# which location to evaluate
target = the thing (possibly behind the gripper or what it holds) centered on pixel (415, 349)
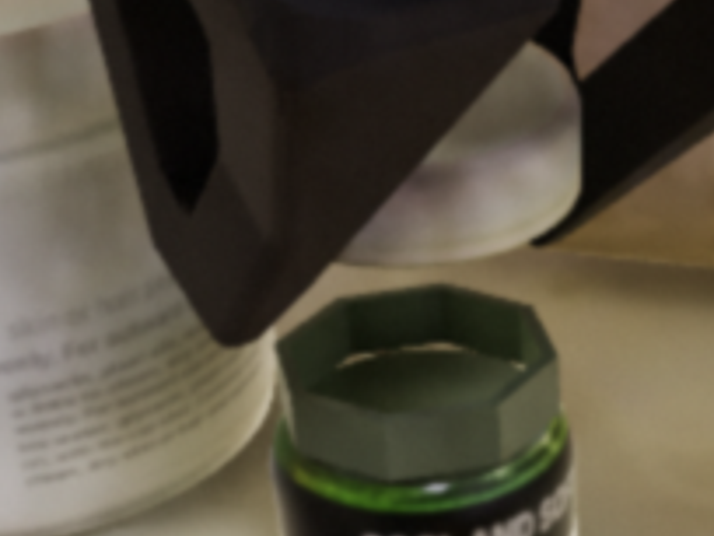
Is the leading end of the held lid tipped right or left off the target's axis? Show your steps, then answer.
Leading end at [401, 181]
10 mm back along its center line: [398, 78]
If it were straight, that would be at [393, 76]
The difference has a component of 4.6 px right
At about 11.37 px/mm, that's 4.6 / 11.37 = 0.4 mm
Its top leans asin(0.4 / 10) = 2° that way, so its leading end points left
=> left
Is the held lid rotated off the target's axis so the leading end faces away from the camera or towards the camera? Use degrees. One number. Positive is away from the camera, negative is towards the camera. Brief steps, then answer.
Leading end at [401, 181]
10 mm back along its center line: [398, 78]
If it were straight, that would be at [393, 76]
The difference has a component of 2.3 px towards the camera
At about 4.43 px/mm, that's 2.3 / 4.43 = 0.5 mm
Its top leans asin(0.5 / 10) = 3° that way, so its leading end points away from the camera
=> 3
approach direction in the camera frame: [0.03, 0.82, 0.58]
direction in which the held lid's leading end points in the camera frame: [-0.02, 0.79, 0.61]
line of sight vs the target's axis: 61 degrees
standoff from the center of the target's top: 17.5 mm
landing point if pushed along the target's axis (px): [415, 351]
